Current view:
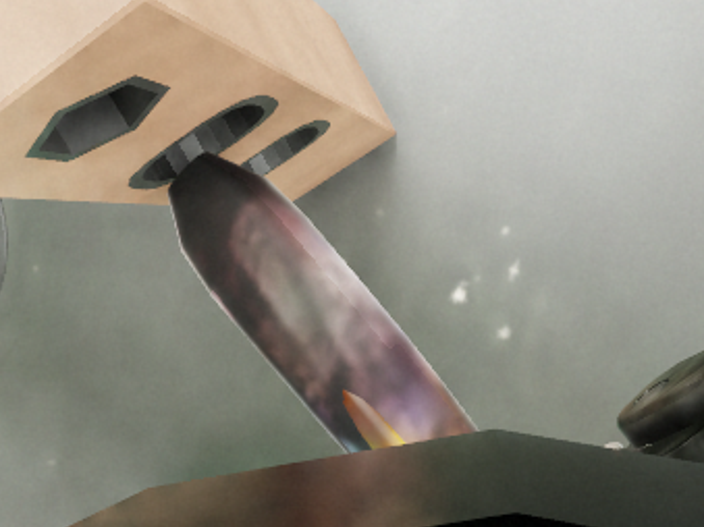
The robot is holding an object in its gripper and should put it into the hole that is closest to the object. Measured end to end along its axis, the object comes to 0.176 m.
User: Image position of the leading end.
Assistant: (191, 173)
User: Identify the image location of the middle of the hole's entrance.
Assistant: (204, 144)
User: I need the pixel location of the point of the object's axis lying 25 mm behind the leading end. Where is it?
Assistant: (279, 286)
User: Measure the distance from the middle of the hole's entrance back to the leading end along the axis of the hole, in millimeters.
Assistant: 2
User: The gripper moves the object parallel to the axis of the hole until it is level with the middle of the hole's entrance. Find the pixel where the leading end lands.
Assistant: (185, 163)
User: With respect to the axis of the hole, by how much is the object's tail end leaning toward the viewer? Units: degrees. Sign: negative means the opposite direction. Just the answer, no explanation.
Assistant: 10.8
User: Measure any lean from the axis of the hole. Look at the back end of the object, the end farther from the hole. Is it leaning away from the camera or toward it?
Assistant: Toward it
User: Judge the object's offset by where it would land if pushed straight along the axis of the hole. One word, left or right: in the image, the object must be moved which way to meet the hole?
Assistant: right
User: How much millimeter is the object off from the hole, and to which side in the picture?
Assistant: 4 mm to the left
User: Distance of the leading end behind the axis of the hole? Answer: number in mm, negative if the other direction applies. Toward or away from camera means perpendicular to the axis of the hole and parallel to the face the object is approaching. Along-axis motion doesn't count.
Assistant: 4
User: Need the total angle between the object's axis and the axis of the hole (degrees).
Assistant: 13.1
